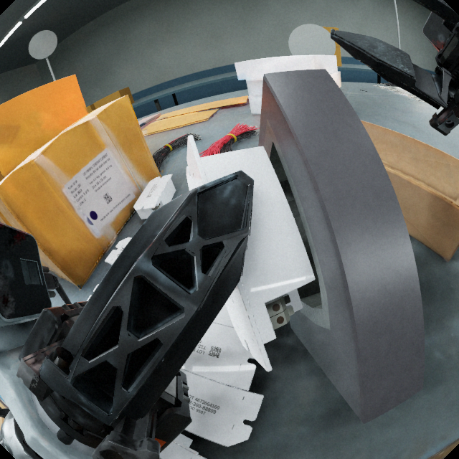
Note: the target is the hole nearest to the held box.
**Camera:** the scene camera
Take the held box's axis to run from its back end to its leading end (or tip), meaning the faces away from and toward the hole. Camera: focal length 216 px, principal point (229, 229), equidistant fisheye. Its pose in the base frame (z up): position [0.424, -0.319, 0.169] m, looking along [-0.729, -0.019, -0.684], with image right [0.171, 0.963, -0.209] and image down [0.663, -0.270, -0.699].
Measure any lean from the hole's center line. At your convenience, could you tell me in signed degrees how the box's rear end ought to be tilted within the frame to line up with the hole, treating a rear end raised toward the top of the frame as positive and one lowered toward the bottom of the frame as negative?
+3°
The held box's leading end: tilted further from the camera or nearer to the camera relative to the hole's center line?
further
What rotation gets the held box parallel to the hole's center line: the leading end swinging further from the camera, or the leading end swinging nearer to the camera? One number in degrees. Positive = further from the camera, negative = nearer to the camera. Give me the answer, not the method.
-16
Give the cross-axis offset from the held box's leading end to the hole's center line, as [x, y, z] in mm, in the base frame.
[-0.3, 0.0, -0.7]
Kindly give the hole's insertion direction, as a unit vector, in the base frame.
[0.02, 1.00, 0.00]
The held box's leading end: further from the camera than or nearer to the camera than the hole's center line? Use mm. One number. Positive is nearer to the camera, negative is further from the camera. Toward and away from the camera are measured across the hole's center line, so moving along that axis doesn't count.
+0.7
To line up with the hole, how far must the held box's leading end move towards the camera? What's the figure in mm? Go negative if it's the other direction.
-0.7
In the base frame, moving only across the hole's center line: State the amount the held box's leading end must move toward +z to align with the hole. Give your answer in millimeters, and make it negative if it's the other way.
-0.7
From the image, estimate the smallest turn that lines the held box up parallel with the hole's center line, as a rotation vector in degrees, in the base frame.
[10, 0, -13]
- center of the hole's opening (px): (290, 233)
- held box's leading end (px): (275, 236)
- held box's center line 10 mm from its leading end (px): (254, 244)
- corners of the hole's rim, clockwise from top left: (272, 141), (327, 316), (298, 299), (264, 182)
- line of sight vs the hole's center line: 76 deg
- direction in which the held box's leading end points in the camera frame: [0.93, -0.28, 0.25]
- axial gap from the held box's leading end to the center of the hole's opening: 6.8 mm
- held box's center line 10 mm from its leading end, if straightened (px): (252, 243)
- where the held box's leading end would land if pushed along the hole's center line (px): (290, 232)
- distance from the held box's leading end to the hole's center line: 0.8 mm
